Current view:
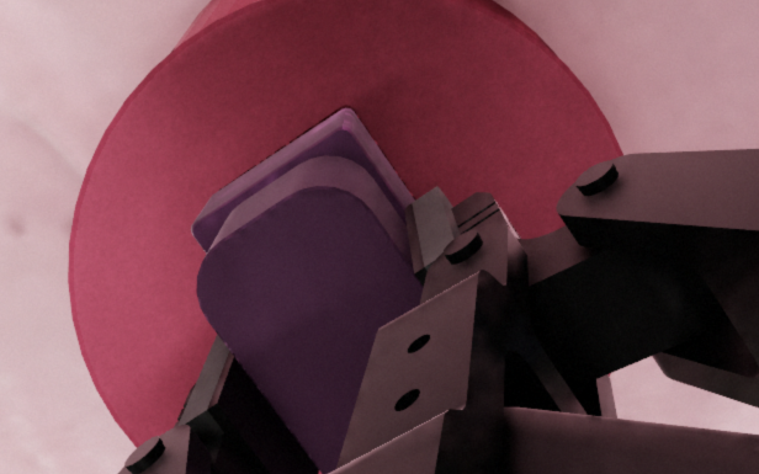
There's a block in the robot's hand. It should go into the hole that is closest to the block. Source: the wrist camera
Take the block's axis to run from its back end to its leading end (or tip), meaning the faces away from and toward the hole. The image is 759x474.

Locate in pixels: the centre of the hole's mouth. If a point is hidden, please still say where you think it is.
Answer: (367, 269)
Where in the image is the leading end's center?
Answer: (373, 287)
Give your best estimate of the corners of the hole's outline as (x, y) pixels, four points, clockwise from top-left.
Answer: (212, 194), (348, 101), (512, 339), (385, 429)
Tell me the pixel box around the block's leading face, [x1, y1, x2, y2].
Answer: [206, 104, 532, 459]
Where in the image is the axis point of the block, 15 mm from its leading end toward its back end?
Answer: (373, 318)
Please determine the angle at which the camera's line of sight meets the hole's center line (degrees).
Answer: 18.0
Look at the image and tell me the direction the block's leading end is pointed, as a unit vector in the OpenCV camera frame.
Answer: [-0.06, -0.14, 0.99]
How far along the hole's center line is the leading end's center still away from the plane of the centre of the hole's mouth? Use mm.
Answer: 29.7 mm
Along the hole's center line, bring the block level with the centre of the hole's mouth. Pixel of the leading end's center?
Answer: (362, 243)
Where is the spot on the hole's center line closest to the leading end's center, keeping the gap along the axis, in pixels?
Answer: (378, 317)
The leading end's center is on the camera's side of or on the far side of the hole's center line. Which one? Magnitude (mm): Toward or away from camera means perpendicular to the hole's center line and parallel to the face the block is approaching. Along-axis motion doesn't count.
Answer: 6.0 mm to the camera's side
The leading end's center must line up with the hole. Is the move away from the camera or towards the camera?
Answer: away
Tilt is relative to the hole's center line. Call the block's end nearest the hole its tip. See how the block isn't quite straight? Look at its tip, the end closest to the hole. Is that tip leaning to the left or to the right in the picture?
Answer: Right
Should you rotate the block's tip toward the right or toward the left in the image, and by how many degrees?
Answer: Toward the left, 4.9°
